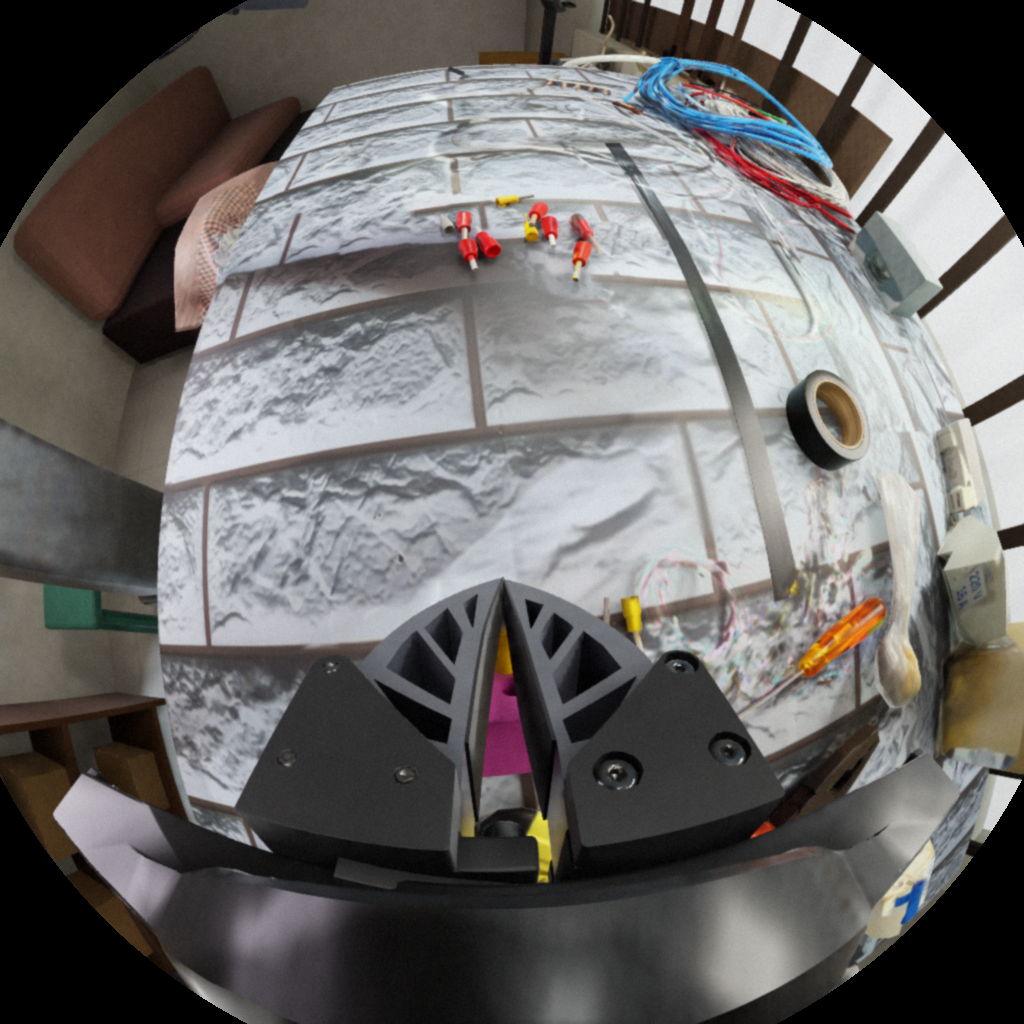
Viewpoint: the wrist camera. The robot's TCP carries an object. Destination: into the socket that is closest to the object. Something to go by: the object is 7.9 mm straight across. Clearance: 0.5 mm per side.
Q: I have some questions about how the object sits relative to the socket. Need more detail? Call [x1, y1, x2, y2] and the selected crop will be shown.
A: [450, 580, 570, 700]
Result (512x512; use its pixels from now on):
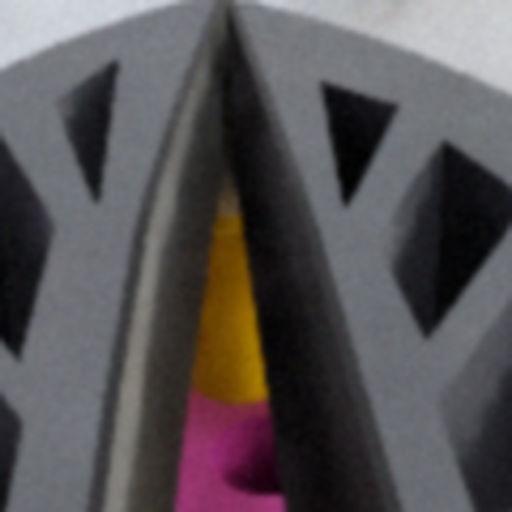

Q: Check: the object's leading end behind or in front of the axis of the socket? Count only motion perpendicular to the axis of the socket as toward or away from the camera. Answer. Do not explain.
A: Behind

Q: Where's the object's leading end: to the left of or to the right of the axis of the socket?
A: Left

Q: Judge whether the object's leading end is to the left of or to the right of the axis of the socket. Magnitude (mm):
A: 2.1 mm left
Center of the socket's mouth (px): (269, 454)
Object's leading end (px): (237, 373)
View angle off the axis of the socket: 48 degrees
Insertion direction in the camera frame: [0.03, 0.96, 0.29]
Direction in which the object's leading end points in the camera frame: [0.04, 0.96, 0.29]
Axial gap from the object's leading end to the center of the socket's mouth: 0.8 mm
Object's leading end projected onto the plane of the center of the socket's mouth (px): (238, 380)
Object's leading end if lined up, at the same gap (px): (269, 447)
